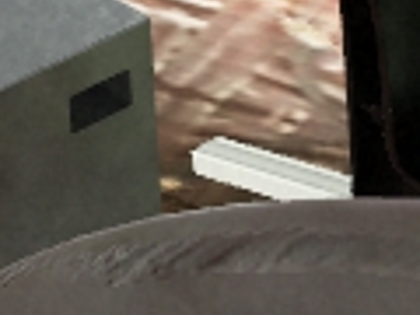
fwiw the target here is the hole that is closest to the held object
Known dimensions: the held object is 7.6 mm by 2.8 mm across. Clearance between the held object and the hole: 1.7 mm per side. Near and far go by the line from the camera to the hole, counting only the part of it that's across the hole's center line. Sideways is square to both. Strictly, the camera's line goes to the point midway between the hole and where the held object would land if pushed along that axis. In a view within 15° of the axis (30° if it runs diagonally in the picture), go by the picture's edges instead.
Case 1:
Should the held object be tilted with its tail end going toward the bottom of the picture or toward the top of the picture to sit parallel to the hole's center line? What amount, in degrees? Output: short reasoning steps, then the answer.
Leading end at (204, 154)
20 mm back along its center line: (313, 187)
If it were straight, that would be at (304, 213)
The difference has a component of 26.8 px toward the top of the picture
At about 7.65 px/mm, that's 26.8 / 7.65 = 3.5 mm
Its tail end leans asin(3.5 / 20) = 10° that way, so its leading end points toward the bottom of the picture
Answer: Down, 10°
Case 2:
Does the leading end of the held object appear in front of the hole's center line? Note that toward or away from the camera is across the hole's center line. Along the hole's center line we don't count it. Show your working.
Leading end at (204, 154), hole at (100, 101)
Gap along the axis ≈ 17.7 mm
Pushed straight in, it lands at (120, 104)
Its miss has a component of 19.1 px away from the viewer
Scale that way ≈ 4.84 px/mm
Offset = 19.1 / 4.84 = 3.9 mm
Answer: No
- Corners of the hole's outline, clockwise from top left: (68, 97), (130, 67), (132, 105), (71, 135)
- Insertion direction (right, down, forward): [-0.60, -0.40, 0.69]
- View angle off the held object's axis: 48°
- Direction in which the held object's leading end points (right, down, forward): [-0.66, -0.23, 0.72]
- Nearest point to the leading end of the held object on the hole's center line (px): (183, 150)
